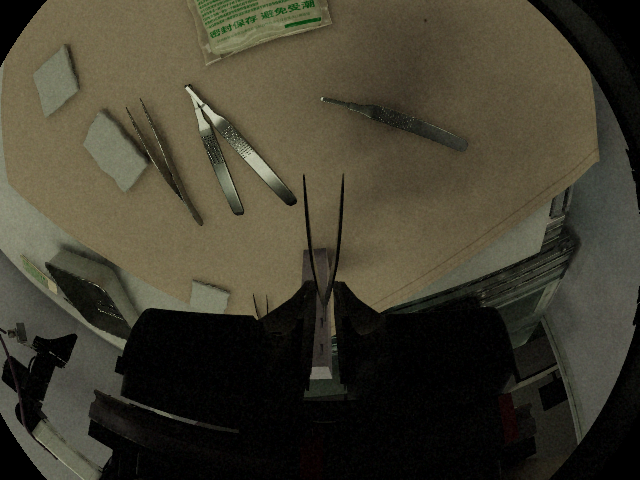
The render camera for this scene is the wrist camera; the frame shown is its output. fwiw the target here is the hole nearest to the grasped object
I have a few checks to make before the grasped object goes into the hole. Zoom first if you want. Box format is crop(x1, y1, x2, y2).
crop(300, 260, 400, 360)
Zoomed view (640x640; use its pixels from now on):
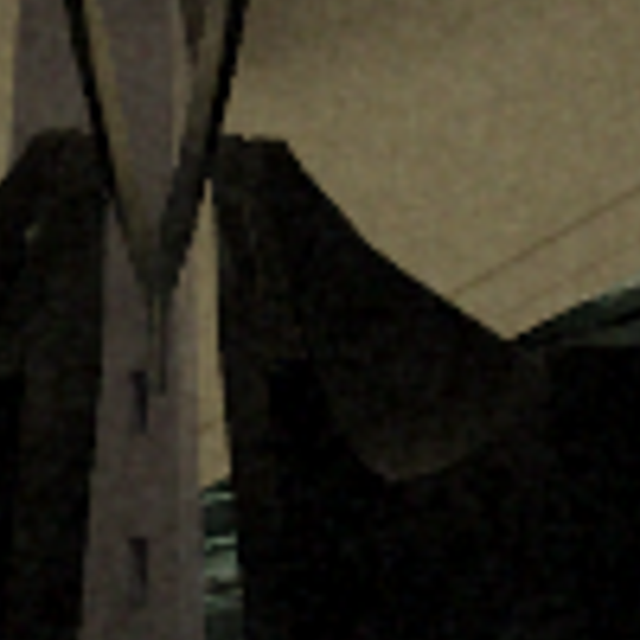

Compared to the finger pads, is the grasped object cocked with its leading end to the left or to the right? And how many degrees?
1° left

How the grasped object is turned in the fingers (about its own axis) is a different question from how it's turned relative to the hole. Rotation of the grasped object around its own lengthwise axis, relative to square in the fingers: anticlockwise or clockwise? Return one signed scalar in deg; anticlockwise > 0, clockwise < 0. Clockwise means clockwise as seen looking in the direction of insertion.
1

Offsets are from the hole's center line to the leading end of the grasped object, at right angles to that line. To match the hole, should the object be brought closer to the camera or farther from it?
Farther

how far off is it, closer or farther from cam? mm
closer, 2.3 mm

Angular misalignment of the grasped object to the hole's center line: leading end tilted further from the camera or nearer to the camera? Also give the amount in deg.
11° further

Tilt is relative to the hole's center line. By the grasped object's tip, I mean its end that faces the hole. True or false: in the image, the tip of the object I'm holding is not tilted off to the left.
False

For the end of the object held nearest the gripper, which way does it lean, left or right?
right

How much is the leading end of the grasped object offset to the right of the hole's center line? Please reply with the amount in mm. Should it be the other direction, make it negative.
3.2

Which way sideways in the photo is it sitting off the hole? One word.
right
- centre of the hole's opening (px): [137, 402]
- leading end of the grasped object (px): [156, 375]
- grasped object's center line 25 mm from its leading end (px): [156, 303]
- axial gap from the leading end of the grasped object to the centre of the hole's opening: 10.0 mm
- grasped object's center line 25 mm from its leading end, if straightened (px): [131, 267]
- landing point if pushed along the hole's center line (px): [165, 411]
